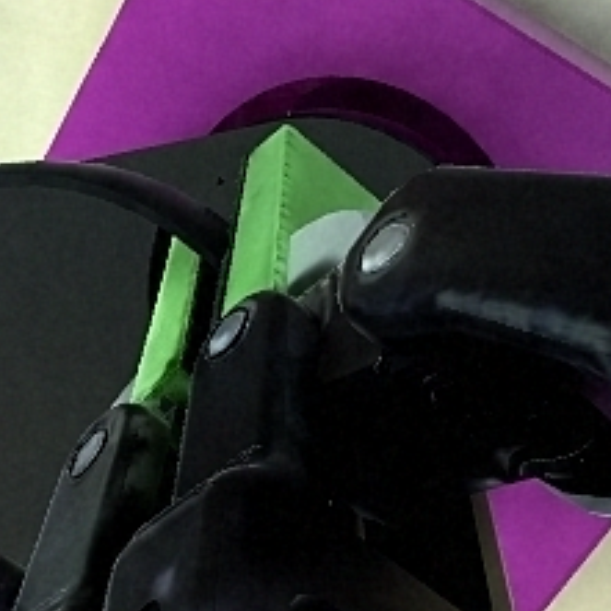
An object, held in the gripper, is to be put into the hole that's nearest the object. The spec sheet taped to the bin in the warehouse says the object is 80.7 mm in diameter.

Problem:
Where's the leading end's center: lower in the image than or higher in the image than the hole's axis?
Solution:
Lower

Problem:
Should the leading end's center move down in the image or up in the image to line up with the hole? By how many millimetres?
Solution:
Up, 6 mm

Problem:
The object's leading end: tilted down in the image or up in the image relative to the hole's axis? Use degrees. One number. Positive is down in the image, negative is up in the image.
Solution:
0

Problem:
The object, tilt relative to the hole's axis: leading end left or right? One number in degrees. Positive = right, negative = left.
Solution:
0

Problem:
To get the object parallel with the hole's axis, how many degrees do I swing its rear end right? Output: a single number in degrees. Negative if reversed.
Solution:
0
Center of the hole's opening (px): (335, 269)
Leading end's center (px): (333, 299)
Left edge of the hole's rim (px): (167, 253)
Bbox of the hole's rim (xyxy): [167, 75, 531, 458]
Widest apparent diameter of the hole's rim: 391 px
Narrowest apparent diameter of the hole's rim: 353 px
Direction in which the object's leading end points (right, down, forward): [0.38, -0.08, 0.92]
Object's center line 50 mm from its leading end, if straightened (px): (223, 372)
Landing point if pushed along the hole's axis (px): (335, 298)
